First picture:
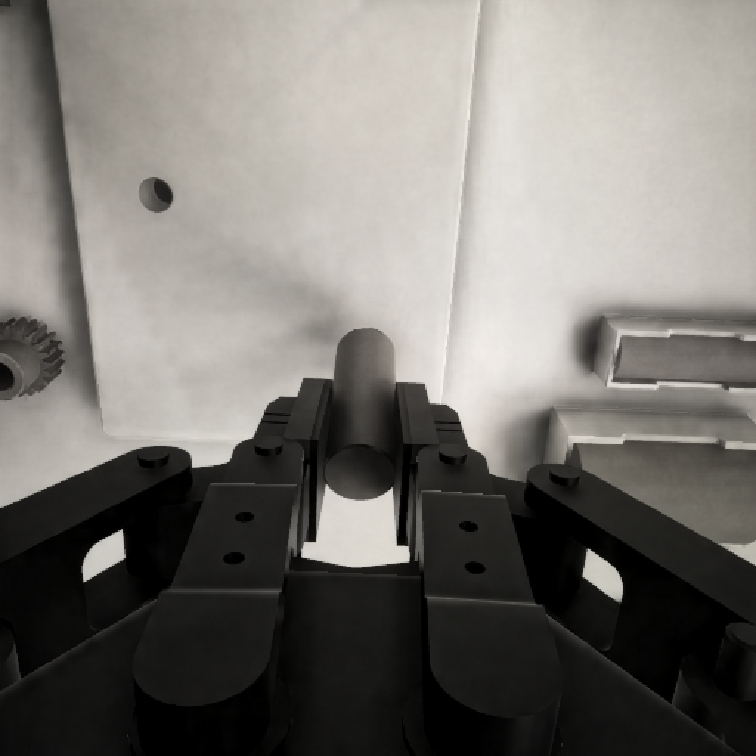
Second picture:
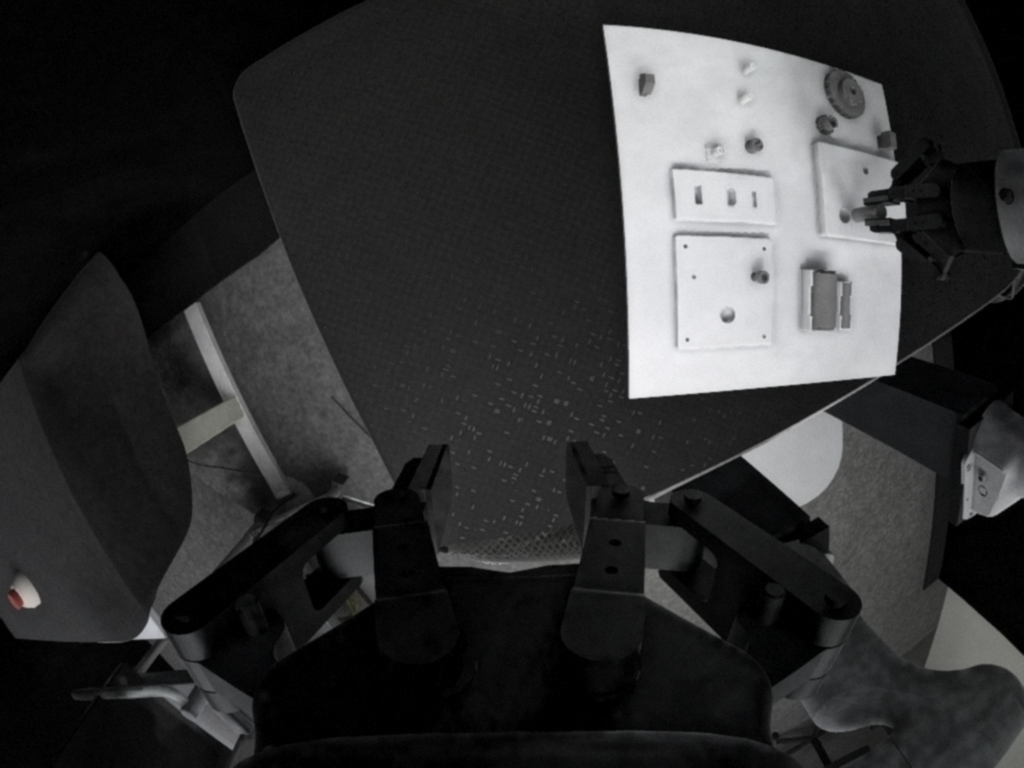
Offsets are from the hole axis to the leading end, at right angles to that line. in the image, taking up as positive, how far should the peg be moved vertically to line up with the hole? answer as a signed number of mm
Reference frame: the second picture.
+0.9 mm

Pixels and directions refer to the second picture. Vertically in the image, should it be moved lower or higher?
Higher

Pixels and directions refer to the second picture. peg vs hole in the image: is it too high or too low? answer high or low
low

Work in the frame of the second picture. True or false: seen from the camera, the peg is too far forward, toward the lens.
False

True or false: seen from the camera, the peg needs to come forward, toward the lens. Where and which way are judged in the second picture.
True

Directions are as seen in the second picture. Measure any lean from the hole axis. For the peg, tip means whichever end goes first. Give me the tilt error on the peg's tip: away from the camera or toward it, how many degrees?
Away from the camera, 10°

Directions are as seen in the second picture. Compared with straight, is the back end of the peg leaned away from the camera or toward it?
Toward the camera

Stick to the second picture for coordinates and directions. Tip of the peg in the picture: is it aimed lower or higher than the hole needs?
lower
